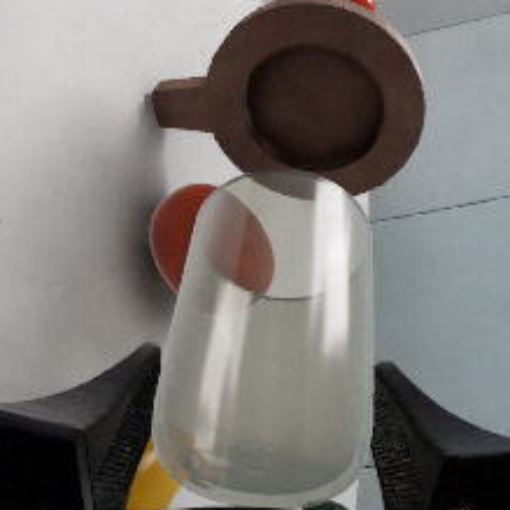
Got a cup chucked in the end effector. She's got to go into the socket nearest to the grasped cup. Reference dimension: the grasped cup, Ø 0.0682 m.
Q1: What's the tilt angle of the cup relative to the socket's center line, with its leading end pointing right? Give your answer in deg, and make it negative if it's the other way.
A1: -6

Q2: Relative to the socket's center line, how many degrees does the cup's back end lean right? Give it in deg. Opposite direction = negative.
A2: 6

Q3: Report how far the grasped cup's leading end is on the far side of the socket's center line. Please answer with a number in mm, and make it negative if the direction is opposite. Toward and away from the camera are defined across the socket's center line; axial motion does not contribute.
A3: 15.1

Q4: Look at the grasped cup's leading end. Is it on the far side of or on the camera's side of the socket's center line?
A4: Far side

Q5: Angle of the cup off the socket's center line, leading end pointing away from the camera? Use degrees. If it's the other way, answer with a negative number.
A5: 2

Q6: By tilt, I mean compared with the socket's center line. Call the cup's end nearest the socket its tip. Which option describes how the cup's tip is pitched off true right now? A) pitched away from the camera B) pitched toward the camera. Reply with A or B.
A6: A

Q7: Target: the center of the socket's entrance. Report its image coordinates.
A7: [311, 111]

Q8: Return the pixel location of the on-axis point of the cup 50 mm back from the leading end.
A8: [272, 343]

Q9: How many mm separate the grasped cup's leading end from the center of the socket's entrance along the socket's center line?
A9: 76.1 mm

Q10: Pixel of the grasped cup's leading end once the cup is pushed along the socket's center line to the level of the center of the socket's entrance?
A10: [309, 138]

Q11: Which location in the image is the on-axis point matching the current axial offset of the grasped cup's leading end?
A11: [284, 210]

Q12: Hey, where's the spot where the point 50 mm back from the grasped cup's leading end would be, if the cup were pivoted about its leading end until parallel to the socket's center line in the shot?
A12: [255, 342]
